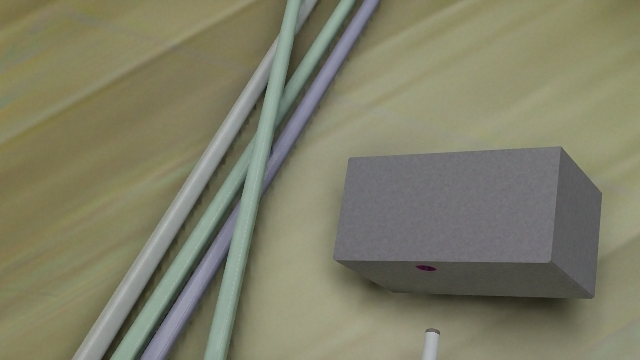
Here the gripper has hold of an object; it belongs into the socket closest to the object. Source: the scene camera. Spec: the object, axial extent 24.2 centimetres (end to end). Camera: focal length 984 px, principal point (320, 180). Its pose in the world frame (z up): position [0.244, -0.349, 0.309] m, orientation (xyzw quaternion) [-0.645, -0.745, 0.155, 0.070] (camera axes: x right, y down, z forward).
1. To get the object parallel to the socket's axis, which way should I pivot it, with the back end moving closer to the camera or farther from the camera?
farther
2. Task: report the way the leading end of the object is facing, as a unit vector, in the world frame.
[-0.98, 0.00, -0.18]
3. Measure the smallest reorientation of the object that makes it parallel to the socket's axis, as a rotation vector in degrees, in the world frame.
[0, 11, 0]
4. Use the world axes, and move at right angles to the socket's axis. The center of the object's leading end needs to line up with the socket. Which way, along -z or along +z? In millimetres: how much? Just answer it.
0.0 mm
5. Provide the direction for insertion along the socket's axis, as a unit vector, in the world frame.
[-1.00, 0.00, 0.00]
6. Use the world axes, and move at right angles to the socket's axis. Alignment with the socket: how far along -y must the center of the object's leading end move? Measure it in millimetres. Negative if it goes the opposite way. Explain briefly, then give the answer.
Move right ≈ -4.0 mm, along [0.00, 1.00, -0.02]
Move farther from the camera ≈ 0.1 mm, along [0.00, -0.02, -1.00]
y: -4.0 × 1.0 + 0.1 × -0.02 = -4.0 mm
=> 4.0
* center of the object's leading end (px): (433, 330)
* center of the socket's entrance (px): (426, 268)
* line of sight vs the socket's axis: 76 deg
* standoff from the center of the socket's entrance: 17.1 mm
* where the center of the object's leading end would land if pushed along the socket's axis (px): (440, 270)
